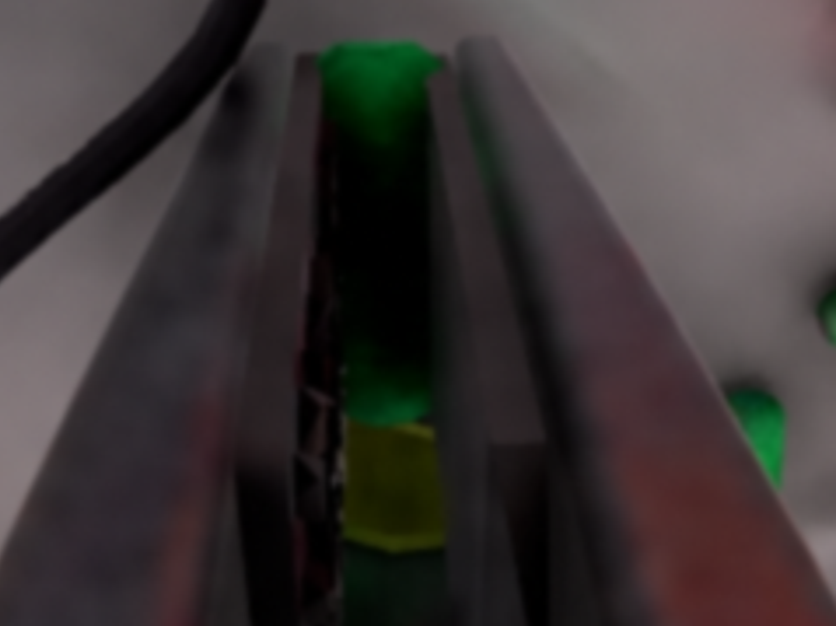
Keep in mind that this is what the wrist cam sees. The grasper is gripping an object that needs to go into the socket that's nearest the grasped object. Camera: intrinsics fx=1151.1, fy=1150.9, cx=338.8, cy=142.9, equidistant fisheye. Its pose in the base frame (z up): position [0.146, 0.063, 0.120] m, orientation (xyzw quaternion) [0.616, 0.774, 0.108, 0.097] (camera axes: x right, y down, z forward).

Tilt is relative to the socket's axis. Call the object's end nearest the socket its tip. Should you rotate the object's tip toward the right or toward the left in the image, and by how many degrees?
Toward the left, 10°

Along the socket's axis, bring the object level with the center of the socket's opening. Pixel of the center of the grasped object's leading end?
(370,491)

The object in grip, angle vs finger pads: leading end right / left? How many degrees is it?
0°

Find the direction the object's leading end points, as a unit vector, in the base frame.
[0.96, 0.25, 0.12]

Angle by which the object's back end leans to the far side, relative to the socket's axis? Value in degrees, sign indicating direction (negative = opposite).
6

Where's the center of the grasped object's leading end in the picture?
(384,410)

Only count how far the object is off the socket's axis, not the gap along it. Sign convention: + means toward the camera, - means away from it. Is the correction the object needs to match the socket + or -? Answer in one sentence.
The correction is -.

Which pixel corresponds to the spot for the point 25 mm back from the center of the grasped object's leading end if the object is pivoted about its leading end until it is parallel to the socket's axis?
(433,103)

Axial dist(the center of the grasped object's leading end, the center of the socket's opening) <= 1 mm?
no

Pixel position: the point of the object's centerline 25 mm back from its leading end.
(375,92)

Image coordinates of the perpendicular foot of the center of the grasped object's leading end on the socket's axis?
(400,397)

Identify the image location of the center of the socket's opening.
(386,477)

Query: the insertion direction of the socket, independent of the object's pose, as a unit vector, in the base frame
[1.00, 0.10, 0.00]

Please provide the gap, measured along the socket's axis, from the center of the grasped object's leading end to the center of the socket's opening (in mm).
7.8 mm
